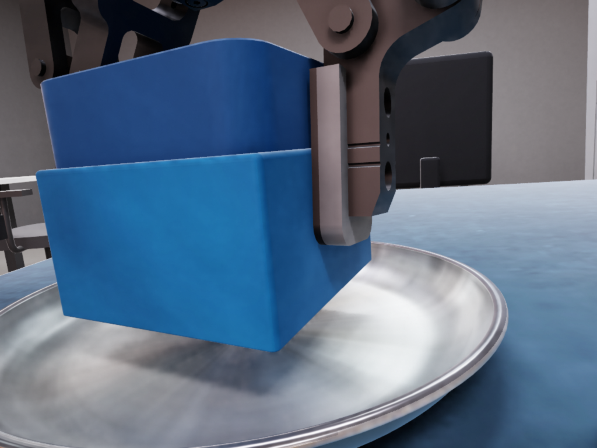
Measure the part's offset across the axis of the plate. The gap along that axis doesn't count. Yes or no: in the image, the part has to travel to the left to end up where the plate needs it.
No

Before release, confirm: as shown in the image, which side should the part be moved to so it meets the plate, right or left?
Right

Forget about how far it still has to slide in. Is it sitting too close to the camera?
Yes

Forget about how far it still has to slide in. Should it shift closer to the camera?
No
